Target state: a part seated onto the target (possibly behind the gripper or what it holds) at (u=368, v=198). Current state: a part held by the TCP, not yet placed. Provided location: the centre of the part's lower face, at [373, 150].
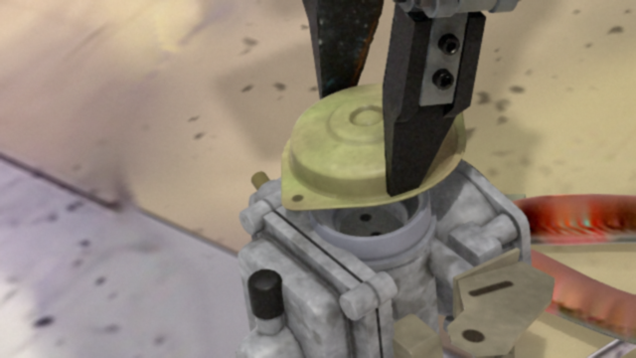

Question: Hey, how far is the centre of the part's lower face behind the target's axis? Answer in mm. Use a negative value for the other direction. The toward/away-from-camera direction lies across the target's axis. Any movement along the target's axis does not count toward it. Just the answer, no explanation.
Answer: 9
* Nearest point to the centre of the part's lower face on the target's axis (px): [366, 172]
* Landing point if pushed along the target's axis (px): [376, 176]
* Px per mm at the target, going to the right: 3.6
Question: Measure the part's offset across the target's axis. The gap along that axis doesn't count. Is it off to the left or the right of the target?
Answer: right
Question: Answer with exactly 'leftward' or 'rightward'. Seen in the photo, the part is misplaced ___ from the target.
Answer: rightward
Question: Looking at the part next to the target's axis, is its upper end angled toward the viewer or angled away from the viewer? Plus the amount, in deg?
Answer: 4° away
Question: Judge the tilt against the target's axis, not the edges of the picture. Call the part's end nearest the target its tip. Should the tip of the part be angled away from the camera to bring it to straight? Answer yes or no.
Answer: yes
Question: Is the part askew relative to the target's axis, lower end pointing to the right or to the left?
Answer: Right
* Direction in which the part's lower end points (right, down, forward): [0.16, 0.80, 0.58]
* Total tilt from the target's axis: 6°
